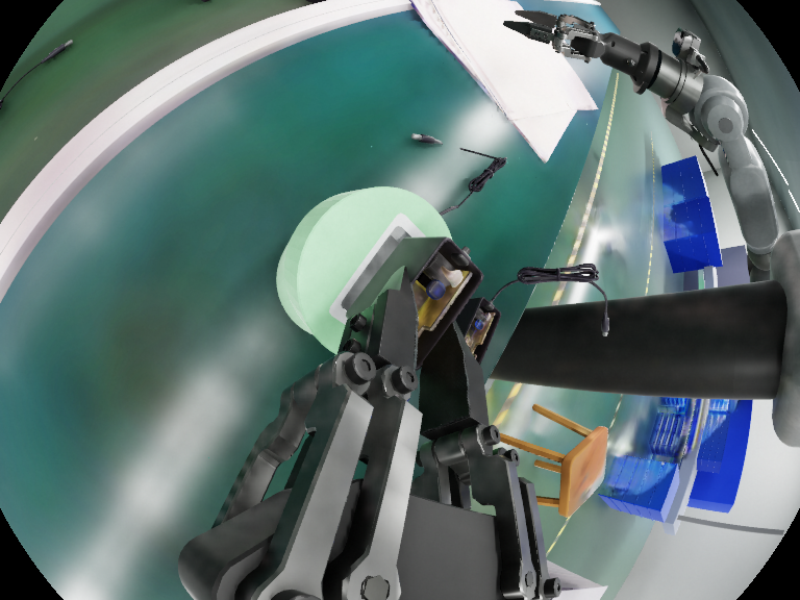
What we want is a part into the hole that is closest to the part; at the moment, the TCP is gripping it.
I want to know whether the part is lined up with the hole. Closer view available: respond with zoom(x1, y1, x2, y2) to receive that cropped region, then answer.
zoom(310, 200, 500, 390)
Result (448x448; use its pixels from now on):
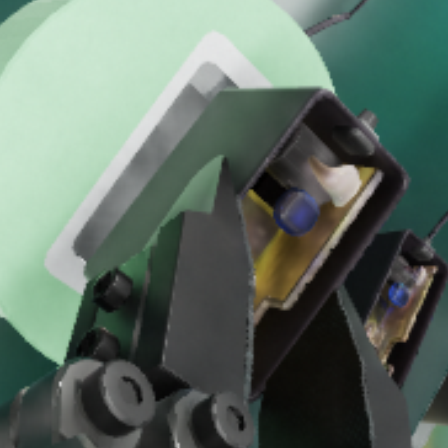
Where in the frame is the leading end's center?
[195, 213]
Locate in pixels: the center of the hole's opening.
[182, 186]
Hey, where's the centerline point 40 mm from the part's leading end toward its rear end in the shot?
[288, 249]
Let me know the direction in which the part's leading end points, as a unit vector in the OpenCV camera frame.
[-0.40, -0.17, 0.90]
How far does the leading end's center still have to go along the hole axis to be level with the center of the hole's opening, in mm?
9.4 mm
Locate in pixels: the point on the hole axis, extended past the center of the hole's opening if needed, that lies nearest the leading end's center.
[203, 195]
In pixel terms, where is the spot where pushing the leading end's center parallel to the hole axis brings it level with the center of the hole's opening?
[174, 204]
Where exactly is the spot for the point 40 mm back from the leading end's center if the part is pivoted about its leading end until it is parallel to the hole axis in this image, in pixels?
[315, 266]
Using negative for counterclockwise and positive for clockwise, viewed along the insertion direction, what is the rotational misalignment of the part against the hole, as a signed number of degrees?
+2°
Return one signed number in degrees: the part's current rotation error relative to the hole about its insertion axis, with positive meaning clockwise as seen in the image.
2
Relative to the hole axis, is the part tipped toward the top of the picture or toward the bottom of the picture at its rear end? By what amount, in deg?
Up, 1°
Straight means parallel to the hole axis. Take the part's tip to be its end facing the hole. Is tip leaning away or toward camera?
away
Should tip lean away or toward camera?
toward
